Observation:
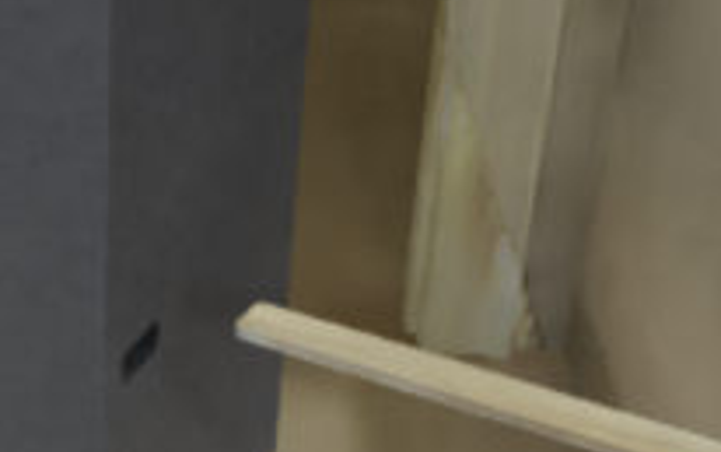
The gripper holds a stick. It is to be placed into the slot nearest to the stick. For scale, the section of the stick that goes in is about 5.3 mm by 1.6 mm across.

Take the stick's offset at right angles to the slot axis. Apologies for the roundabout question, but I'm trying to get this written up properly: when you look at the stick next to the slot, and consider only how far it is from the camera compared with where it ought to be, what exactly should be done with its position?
Move it farther from the camera

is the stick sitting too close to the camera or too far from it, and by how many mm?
too close to the camera, 7.1 mm

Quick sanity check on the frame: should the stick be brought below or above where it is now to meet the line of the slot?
Below

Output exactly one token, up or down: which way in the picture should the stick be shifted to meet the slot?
down

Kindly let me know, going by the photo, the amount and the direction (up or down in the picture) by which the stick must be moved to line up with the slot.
Down, 5.6 mm
